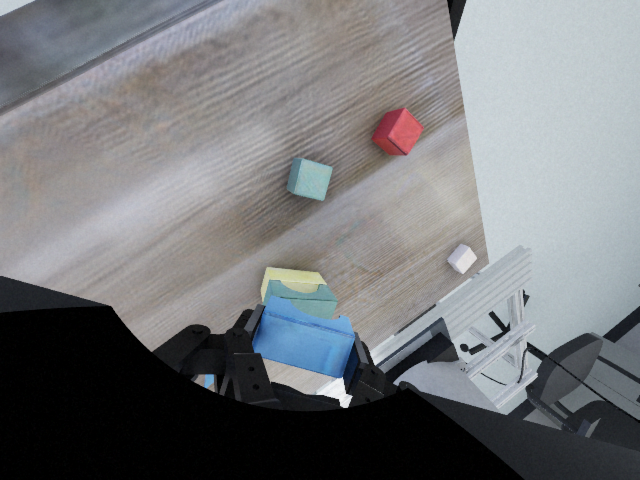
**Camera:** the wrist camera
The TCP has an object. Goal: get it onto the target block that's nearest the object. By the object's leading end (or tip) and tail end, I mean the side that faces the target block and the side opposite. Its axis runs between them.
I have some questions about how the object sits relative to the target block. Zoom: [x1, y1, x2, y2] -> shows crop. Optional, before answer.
[170, 230, 340, 400]
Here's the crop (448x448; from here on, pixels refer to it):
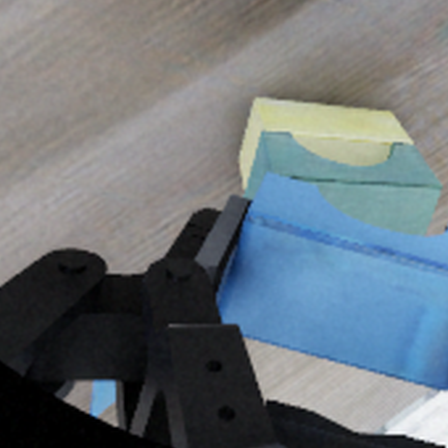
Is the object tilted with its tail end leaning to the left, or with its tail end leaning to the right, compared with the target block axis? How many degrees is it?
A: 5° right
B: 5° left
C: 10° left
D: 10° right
C
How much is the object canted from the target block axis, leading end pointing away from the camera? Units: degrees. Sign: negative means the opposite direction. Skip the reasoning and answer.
+20
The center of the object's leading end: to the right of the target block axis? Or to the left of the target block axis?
left
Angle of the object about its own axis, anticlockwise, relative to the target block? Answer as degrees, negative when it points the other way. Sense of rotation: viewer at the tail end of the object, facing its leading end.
-4
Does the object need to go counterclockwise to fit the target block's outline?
Yes
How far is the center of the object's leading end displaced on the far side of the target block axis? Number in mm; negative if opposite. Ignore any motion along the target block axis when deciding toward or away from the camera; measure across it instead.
-12.6
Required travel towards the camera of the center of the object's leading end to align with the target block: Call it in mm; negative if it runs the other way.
-12.6
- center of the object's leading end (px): x=354, y=249
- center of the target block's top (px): x=351, y=219
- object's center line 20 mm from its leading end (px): x=353, y=284
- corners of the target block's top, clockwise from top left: x=272, y=175, x=444, y=186, x=419, y=258, x=251, y=256
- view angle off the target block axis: 41°
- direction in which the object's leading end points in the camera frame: [-0.05, -0.08, 1.00]
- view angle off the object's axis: 25°
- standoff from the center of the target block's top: 26.8 mm
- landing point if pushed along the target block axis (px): x=332, y=195
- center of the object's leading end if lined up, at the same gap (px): x=375, y=275
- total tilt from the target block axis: 22°
